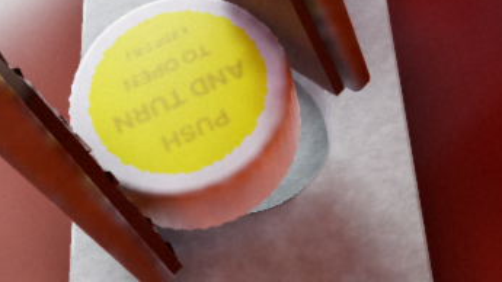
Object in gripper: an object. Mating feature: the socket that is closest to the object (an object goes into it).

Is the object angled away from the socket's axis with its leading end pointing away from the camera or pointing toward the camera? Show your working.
Leading end at [194, 127]
10 mm back along its center line: [182, 102]
If it were straight, that would be at [192, 98]
The difference has a component of 2.6 px toward the camera
At about 5.22 px/mm, that's 2.6 / 5.22 = 0.5 mm
Its rear end leans asin(0.5 / 10) = 3° that way, so its leading end points away from the camera
So: Away

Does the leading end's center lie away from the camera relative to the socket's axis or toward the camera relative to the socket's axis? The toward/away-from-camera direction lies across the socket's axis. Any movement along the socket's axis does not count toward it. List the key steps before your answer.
Leading end at [194, 127], socket at [230, 119]
Gap along the axis ≈ 17.4 mm
Pushed straight in, it lands at [197, 170]
Its miss has a component of 49.8 px toward the camera
Scale that way ≈ 4.64 px/mm
Offset = 49.8 / 4.64 = 10.7 mm
So: Toward

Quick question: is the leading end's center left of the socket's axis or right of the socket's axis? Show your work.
Leading end at [194, 127], socket at [230, 119]
Gap along the axis ≈ 17.4 mm
Pushed straight in, it lands at [197, 170]
Its miss has a component of 34.4 px left
Scale that way ≈ 5.17 px/mm
Offset = 34.4 / 5.17 = 6.7 mm
So: Left

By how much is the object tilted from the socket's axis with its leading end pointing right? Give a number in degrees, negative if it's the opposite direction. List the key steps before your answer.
Leading end at [194, 127]
10 mm back along its center line: [182, 102]
If it were straight, that would be at [192, 98]
The difference has a component of 9.8 px left
At about 5.99 px/mm, that's 9.8 / 5.99 = 1.6 mm
Its rear end leans asin(1.6 / 10) = 9° that way, so its leading end points right
So: 9
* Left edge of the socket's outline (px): [128, 122]
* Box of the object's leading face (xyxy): [91, 34, 300, 230]
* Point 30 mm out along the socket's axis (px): [229, 35]
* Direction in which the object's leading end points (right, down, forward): [0.20, 0.51, 0.84]
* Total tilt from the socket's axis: 10 degrees
